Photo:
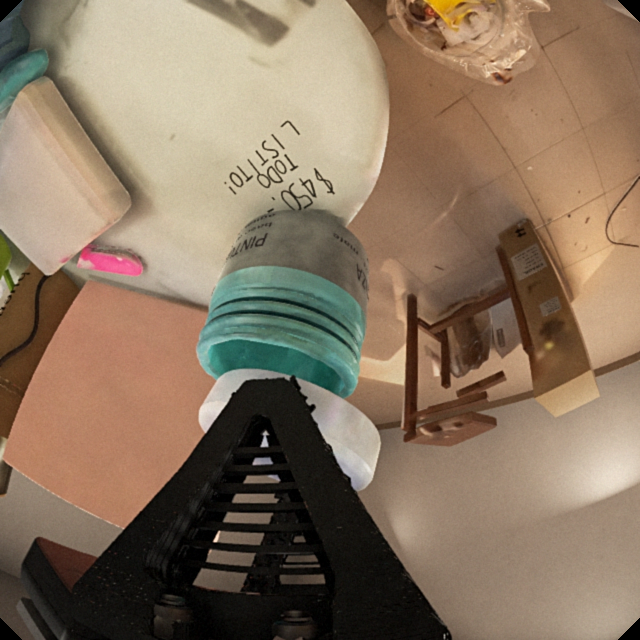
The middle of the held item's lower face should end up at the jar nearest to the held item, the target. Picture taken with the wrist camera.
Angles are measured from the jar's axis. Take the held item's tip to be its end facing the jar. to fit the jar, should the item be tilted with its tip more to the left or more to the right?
left
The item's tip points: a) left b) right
b
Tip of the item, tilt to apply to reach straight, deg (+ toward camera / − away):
9.9°
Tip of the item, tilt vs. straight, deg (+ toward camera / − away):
-9.9°
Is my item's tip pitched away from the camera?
Yes.
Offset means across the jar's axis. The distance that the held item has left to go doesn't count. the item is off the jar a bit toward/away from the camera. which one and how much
away, 2.3 mm
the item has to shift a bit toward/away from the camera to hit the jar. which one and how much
toward, 2.3 mm
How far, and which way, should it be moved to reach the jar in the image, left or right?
11.4 mm left
